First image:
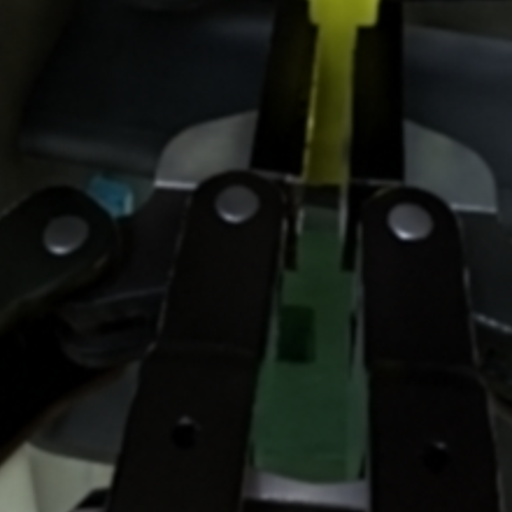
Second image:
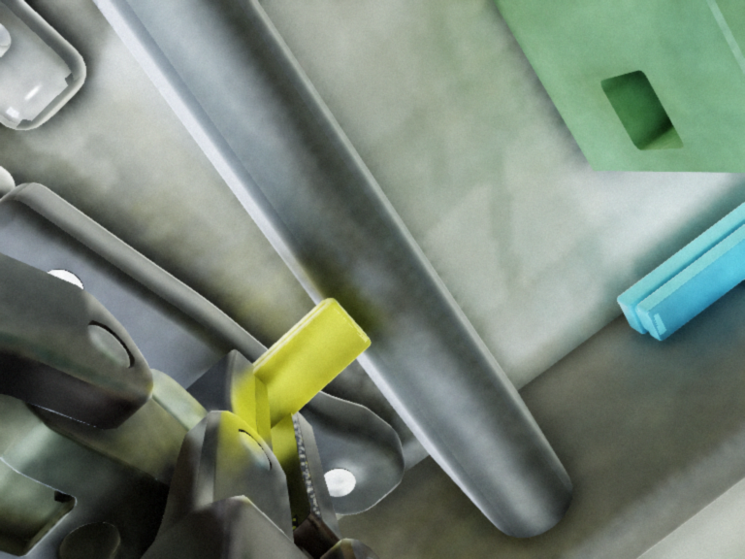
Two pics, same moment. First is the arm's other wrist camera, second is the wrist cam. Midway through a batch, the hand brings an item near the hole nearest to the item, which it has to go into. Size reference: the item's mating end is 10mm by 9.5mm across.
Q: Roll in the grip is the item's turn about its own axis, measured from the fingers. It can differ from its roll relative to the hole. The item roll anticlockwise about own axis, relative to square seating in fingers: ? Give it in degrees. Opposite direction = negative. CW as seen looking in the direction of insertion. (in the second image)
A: 8

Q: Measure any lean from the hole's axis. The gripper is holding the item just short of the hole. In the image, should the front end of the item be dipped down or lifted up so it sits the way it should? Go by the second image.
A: down

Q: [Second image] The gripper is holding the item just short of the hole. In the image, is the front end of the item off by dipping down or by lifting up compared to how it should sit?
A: up
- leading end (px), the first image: [327, 164]
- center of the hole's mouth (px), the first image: [284, 332]
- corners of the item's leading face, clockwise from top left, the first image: [300, 143], [351, 142], [356, 185], [303, 186]
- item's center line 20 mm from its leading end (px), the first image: [334, 87]
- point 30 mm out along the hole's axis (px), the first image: [303, 255]
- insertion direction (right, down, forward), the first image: [-0.13, 0.67, 0.73]
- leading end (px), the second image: [351, 317]
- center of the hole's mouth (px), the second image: [639, 113]
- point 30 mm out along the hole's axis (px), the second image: [493, 216]
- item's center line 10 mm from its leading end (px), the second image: [305, 357]
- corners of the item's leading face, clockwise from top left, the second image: [329, 292], [366, 333], [373, 343], [334, 299]
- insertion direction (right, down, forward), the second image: [0.82, -0.58, 0.02]
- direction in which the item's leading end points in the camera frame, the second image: [0.74, -0.67, 0.04]
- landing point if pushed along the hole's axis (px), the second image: [640, 112]
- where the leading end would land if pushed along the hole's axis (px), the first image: [284, 333]
